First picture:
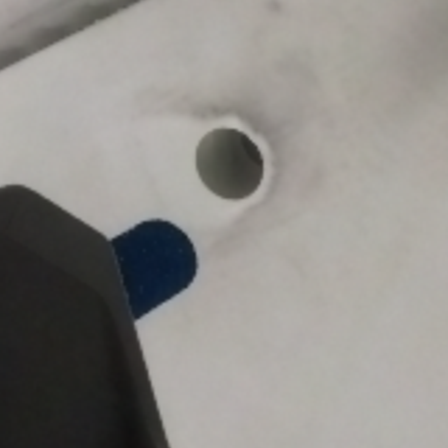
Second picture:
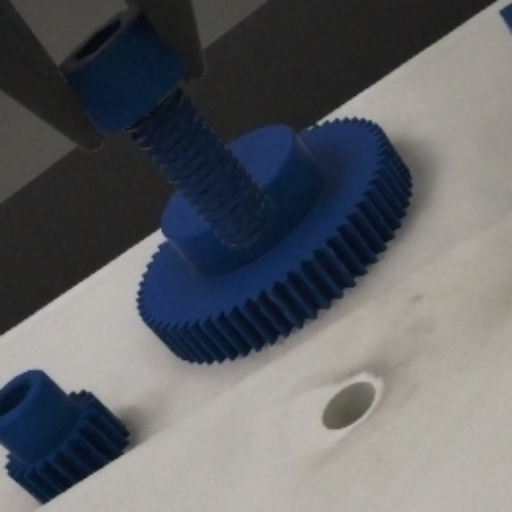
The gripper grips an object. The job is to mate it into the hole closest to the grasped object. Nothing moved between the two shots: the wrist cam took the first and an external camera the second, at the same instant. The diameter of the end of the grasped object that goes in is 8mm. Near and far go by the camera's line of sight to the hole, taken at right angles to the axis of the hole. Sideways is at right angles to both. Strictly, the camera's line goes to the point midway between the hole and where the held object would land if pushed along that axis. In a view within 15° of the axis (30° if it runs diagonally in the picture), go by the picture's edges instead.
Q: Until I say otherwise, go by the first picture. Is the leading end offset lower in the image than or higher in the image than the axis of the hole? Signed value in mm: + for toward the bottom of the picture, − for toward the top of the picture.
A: 0.3

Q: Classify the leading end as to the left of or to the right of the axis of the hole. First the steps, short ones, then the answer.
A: Leading end at (163, 255), hole at (228, 164)
Gap along the axis ≈ 31.9 mm
Pushed straight in, it lands at (283, 176)
Its miss has a component of 56.2 px to the right
Scale that way ≈ 7.79 px/mm
Offset = 56.2 / 7.79 = 7.2 mm
Answer: Right
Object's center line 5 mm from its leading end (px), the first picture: (139, 269)
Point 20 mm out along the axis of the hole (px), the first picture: (153, 209)
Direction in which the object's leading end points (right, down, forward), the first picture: [0.57, -0.14, 0.81]
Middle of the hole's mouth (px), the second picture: (348, 404)
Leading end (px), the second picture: (252, 228)
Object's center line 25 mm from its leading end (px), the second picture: (114, 63)
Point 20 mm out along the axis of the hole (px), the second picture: (266, 306)
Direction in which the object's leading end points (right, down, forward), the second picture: [0.54, 0.63, 0.55]
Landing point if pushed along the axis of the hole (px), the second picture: (388, 397)
